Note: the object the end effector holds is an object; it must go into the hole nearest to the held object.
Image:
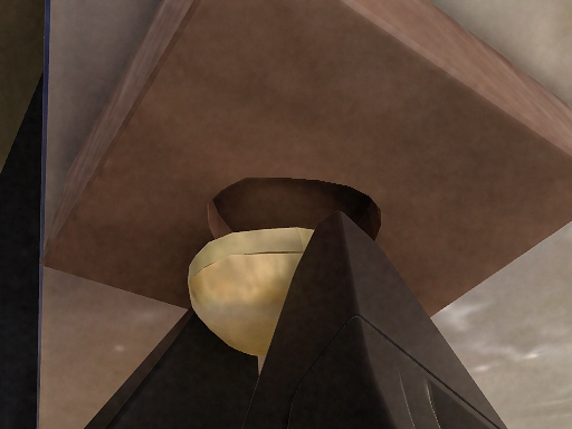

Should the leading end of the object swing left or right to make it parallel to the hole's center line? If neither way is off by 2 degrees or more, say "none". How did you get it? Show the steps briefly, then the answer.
Leading end at (270, 266)
10 mm back along its center line: (279, 322)
If it were straight, that would be at (274, 320)
The difference has a component of 5.3 px right
At about 6.75 px/mm, that's 5.3 / 6.75 = 0.8 mm
Its tail end leans asin(0.8 / 10) = 5° that way, so its leading end points left
So: right
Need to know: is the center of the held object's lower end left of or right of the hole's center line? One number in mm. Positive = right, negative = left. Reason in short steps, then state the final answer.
Leading end at (270, 266), hole at (291, 232)
Gap along the axis ≈ 6.6 mm
Pushed straight in, it lands at (268, 235)
Its miss has a component of 22.7 px left
Scale that way ≈ 5.96 px/mm
Offset = 22.7 / 5.96 = 3.8 mm
So: -3.8
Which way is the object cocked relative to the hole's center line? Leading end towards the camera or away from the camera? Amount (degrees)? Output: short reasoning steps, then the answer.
If it were straight, the object would be seen about 52° from end-on
It's seen about 58° from end-on
Its tail end leans 58 - 52 = 6° away from the camera, so its leading end points towards the camera
So: towards, 6 degrees
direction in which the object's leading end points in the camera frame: [-0.15, -0.78, 0.61]
